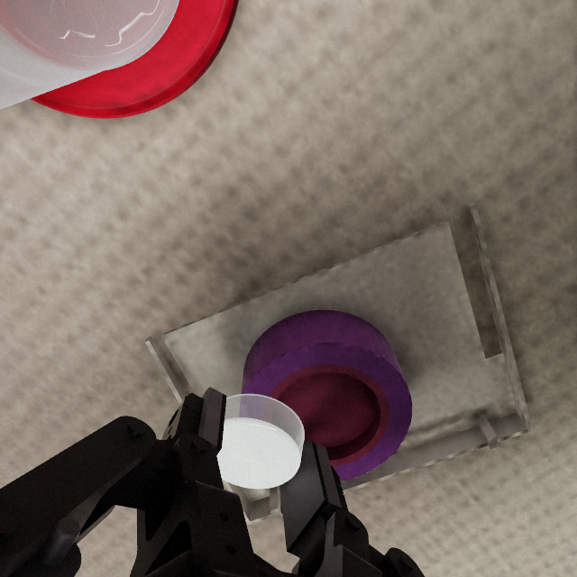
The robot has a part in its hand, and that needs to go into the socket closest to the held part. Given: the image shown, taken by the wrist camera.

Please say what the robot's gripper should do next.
Swing the part's back end 8.6° right and 7.7° towards the camera, pivoting on its leading end. Move the part 27.4 mm right. Then guide it straight in.

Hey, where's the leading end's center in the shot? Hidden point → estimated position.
(255, 429)

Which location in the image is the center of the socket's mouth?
(326, 418)

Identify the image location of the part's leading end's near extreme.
(251, 393)

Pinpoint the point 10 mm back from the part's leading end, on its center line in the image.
(250, 450)

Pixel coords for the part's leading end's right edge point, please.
(304, 433)

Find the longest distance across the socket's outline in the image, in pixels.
110 px

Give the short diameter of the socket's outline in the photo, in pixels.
88 px

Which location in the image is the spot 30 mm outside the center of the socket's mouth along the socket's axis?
(334, 474)

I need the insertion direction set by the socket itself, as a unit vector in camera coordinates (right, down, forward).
[-0.03, -0.41, 0.91]

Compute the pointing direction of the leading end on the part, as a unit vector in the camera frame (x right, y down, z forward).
[0.12, -0.53, 0.84]

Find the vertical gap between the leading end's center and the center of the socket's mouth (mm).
6.6 mm

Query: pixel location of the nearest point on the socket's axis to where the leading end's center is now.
(327, 429)

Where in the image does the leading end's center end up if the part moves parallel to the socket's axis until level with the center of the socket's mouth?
(256, 418)

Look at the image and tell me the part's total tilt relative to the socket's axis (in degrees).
11.6°
